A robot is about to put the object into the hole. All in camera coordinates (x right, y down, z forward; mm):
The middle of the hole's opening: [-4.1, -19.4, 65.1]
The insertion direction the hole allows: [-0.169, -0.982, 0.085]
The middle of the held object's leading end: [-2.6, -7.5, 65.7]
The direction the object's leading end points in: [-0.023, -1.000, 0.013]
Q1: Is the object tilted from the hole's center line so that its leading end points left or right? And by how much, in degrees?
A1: Right, 8°

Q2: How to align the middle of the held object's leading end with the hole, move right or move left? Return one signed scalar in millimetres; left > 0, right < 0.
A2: 0

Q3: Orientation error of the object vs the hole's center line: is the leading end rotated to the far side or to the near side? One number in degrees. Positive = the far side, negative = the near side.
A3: -4

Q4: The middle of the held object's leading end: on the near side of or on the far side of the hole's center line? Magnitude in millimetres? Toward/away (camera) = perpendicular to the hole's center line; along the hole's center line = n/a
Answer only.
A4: Far side, 2 mm
